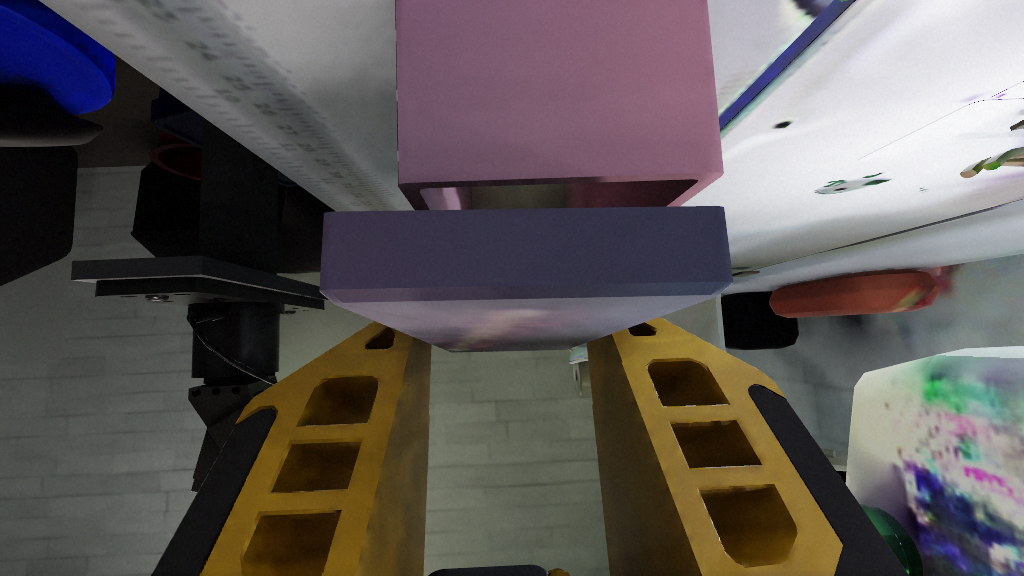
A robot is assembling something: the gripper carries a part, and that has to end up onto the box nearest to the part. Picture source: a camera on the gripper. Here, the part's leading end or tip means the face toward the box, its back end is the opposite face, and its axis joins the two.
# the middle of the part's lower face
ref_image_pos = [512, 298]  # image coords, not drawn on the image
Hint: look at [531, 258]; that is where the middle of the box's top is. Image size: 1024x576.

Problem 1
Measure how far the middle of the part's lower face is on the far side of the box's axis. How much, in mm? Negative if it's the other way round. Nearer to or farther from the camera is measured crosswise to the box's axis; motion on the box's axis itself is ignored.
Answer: -2
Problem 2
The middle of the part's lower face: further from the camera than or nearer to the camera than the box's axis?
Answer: Nearer
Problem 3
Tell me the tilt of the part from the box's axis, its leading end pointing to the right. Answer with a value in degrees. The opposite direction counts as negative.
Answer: 1
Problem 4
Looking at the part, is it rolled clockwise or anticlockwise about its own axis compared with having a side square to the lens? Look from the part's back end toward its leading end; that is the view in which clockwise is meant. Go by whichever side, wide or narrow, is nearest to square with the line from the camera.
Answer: Clockwise
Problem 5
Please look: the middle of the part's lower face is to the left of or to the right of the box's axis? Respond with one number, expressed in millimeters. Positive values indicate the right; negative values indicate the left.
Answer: -4
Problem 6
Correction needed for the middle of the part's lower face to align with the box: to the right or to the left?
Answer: Right
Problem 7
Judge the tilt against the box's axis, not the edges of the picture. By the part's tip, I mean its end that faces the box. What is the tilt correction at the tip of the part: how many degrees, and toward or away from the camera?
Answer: 5° toward the camera
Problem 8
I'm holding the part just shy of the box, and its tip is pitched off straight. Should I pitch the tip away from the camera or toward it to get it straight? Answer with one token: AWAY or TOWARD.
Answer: TOWARD
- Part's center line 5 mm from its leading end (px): [513, 323]
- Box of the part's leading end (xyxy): [319, 205, 728, 326]
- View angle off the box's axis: 80°
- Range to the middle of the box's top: 9.0 cm
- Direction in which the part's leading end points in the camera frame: [-0.03, -0.98, 0.19]
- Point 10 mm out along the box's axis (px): [534, 307]
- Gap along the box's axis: 8 mm
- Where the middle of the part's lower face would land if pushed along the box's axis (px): [510, 257]
